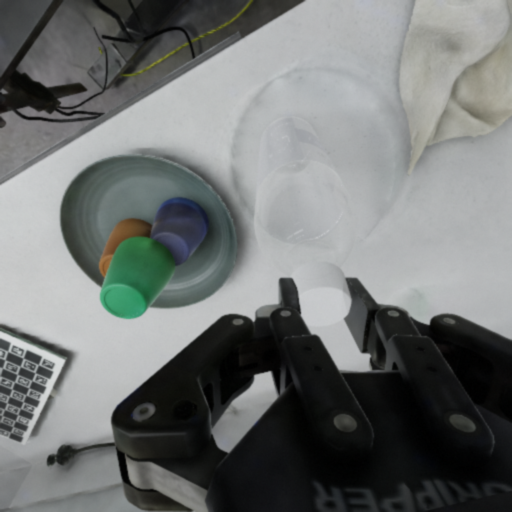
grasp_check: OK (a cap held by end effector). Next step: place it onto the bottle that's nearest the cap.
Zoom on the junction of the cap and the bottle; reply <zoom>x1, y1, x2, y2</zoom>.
<zoom>250, 210, 380, 340</zoom>
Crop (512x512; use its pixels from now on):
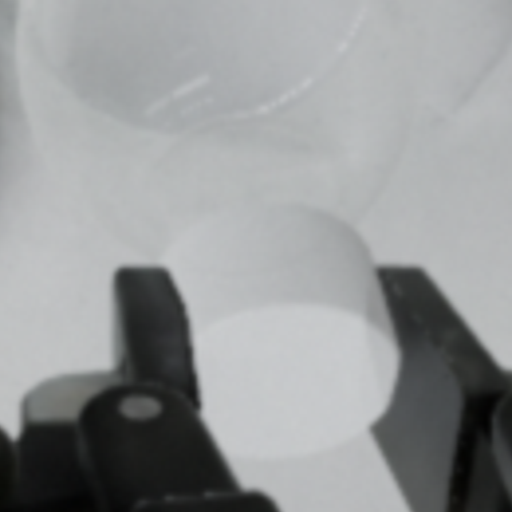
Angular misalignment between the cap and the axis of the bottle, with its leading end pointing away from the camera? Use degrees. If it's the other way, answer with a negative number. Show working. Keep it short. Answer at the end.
If it were straight, the cap would be seen about 38° from end-on
It's seen about 46° from end-on
Its back end leans 46 - 38 = 8° away from the camera, so its leading end points towards the camera
Answer: -8
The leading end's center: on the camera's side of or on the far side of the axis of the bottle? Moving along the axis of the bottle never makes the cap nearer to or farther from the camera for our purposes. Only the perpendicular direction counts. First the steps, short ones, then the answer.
Leading end at [261, 285], bottle at [249, 216]
Gap along the axis ≈ 18.8 mm
Pushed straight on, it lands at [245, 207]
Its miss has a component of 9.5 px towards the camera
Scale that way ≈ 5.61 px/mm
Offset = 9.5 / 5.61 = 1.7 mm
Answer: camera's side
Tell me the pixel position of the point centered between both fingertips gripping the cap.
[261, 331]
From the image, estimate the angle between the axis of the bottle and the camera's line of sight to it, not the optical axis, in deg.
35°
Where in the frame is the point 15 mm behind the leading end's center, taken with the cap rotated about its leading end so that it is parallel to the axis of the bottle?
[276, 359]
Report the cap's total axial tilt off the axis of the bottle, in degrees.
8°
